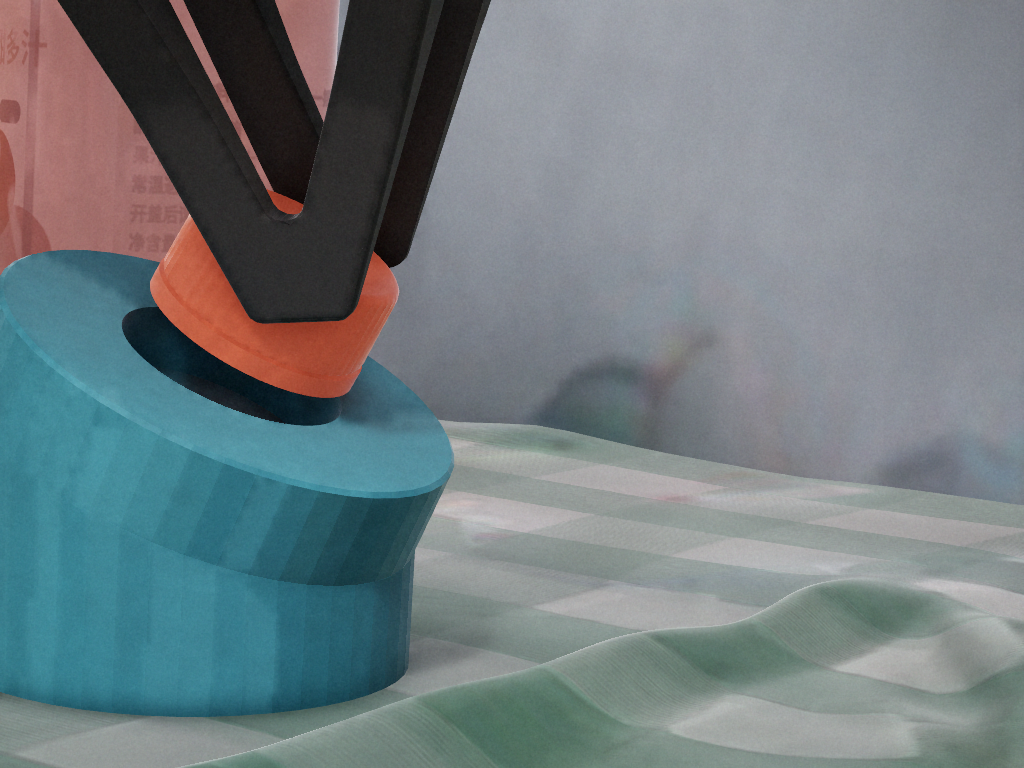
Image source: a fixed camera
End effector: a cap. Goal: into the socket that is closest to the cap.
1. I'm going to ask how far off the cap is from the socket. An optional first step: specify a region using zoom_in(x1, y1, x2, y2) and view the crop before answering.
zoom_in(10, 240, 420, 650)
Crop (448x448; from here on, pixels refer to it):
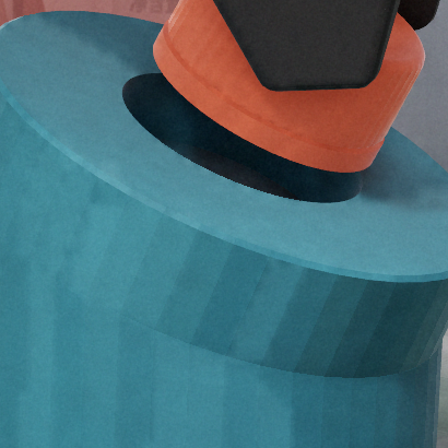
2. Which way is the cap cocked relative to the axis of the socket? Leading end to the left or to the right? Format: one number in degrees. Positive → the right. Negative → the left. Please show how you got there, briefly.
Leading end at (265, 100)
10 mm back along its center line: (299, 38)
If it were straight, that would be at (293, 35)
The difference has a component of 6.7 px to the right
At about 7.59 px/mm, that's 6.7 / 7.59 = 0.9 mm
Its back end leans asin(0.9 / 10) = 5° that way, so its leading end points to the left
Final answer: -5
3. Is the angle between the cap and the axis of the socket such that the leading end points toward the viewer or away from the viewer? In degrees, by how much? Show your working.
If it were straight, the cap would be seen about 71° from end-on
It's seen about 70° from end-on
Its back end leans 71 - 70 = 1° toward the viewer, so its leading end points away from the viewer
Final answer: away, 1 deg
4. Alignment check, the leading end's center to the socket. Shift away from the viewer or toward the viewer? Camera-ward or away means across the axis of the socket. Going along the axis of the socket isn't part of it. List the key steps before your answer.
Leading end at (265, 100), socket at (243, 136)
Gap along the axis ≈ 3.7 mm
Pushed straight in, it lands at (254, 124)
Its miss has a component of 15.0 px away from the viewer
Scale that way ≈ 2.5 px/mm
Offset = 15.0 / 2.5 = 6.0 mm
Final answer: toward
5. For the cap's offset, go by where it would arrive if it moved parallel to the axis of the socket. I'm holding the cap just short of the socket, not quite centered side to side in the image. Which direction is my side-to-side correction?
Leftward.
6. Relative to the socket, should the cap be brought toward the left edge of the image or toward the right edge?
It should be brought toward the left edge.
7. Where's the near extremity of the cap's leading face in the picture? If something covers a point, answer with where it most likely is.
(247, 140)
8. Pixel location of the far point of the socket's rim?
(260, 98)
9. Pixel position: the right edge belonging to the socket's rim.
(362, 187)
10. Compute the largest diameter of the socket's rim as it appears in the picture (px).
258 px
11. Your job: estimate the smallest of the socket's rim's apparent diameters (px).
86 px
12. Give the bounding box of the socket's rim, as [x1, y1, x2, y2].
[122, 73, 362, 202]
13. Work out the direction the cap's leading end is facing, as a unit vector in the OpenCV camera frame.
[-0.49, 0.82, 0.30]
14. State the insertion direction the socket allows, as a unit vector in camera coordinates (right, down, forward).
[-0.41, 0.86, 0.30]
